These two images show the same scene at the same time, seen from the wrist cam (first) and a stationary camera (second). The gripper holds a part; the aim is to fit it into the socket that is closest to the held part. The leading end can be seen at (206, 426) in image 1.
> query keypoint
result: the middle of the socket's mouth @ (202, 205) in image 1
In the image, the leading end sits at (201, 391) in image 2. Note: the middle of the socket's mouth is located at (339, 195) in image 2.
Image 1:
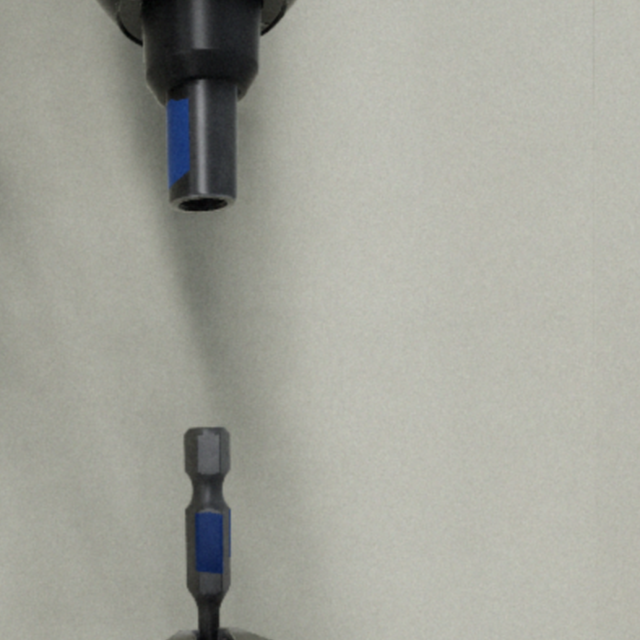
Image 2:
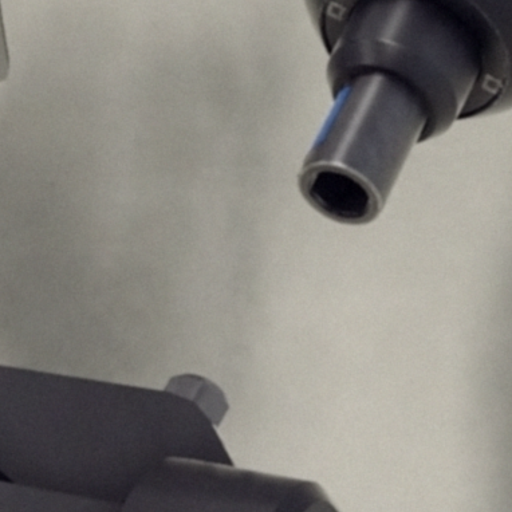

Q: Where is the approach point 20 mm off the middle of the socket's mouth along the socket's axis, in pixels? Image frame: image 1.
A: (204, 344)
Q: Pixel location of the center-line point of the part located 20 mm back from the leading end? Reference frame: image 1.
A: (208, 553)
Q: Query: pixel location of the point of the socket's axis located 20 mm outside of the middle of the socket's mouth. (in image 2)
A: (269, 333)
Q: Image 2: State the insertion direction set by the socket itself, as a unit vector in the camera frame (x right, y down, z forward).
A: [0.32, -0.71, 0.63]
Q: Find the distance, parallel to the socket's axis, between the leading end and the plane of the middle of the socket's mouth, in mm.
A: 32.5 mm
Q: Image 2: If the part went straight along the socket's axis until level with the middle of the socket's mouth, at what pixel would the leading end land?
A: (324, 155)
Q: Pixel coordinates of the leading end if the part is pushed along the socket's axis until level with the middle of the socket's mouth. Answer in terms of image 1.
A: (204, 193)
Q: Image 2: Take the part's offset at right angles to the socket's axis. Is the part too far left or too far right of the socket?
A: left
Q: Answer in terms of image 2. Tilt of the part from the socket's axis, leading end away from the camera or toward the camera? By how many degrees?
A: away, 2.6 degrees
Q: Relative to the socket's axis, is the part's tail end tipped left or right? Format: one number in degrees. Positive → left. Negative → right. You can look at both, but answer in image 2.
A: +1.8
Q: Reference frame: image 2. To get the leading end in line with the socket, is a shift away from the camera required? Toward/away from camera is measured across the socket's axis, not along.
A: yes
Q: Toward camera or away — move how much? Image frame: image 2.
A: 5.1 mm away from the camera.
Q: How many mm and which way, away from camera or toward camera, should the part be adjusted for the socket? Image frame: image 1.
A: 6.1 mm away from the camera.
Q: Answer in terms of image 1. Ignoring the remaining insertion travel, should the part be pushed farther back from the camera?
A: Yes.
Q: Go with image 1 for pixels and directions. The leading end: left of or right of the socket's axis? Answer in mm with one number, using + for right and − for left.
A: +0.3
